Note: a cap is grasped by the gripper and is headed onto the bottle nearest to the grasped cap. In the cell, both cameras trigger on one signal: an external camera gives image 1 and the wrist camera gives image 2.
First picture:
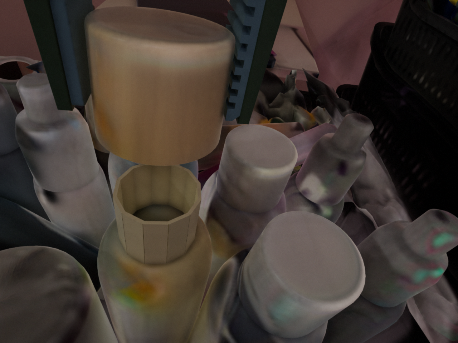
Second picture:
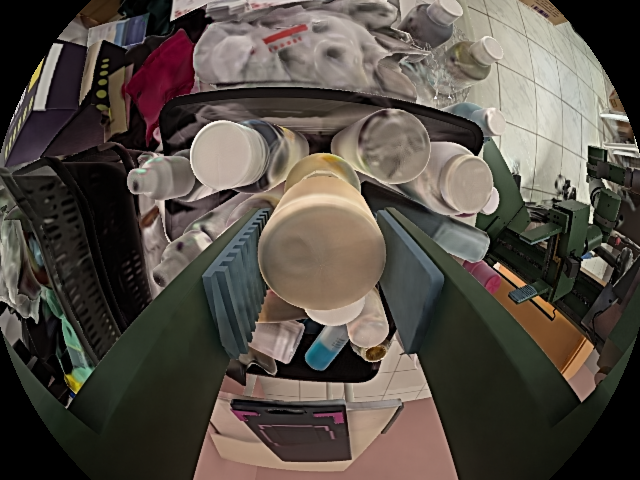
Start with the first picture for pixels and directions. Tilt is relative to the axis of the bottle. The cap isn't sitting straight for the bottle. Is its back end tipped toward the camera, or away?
Away

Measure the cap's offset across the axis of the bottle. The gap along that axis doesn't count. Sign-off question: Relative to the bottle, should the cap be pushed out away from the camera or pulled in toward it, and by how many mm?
In toward the camera, 2.1 mm
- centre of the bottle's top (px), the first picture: [159, 189]
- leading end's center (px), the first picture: [160, 129]
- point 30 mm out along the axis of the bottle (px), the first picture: [160, 126]
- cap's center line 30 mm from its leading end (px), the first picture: [162, 32]
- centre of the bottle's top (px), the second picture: [322, 204]
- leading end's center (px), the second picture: [322, 223]
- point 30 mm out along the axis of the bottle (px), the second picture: [323, 220]
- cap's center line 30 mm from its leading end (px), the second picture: [323, 260]
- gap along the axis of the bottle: 27.2 mm
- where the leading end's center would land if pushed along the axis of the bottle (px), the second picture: [322, 208]
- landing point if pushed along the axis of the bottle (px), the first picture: [159, 185]
